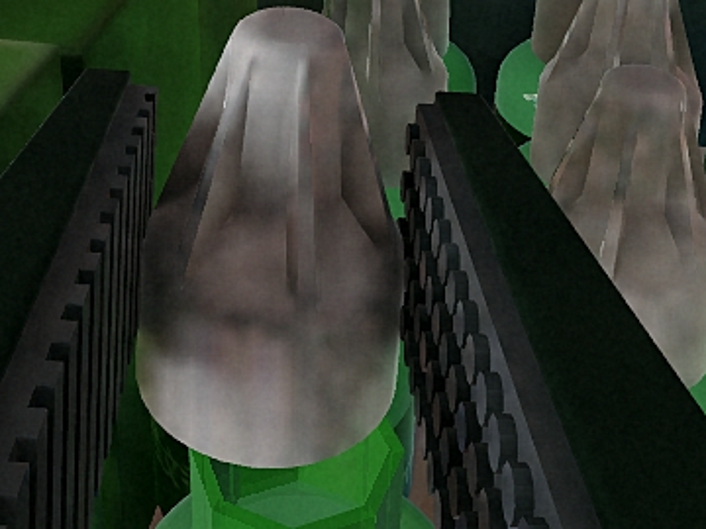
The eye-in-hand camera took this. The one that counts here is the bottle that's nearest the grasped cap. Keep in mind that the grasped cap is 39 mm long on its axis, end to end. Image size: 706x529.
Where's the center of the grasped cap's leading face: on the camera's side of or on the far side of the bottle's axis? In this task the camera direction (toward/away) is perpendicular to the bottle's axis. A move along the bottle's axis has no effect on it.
far side

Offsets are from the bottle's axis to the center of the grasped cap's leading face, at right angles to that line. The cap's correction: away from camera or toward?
Toward the camera.

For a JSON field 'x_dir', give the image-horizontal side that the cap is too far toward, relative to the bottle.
left

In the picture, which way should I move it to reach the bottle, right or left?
right

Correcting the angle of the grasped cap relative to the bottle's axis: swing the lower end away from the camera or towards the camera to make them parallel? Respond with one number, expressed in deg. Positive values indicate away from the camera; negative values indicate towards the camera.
1

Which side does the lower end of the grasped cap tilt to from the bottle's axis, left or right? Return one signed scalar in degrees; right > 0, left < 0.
-4

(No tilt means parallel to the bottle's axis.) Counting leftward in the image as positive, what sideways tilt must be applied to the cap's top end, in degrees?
4°
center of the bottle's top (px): (296,446)
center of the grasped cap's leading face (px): (266,364)
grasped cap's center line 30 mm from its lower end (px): (284,113)
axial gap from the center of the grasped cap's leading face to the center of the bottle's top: 5 mm
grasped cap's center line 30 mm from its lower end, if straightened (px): (262,115)
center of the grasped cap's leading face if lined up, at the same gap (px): (296,411)
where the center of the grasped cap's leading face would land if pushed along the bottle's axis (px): (266,398)
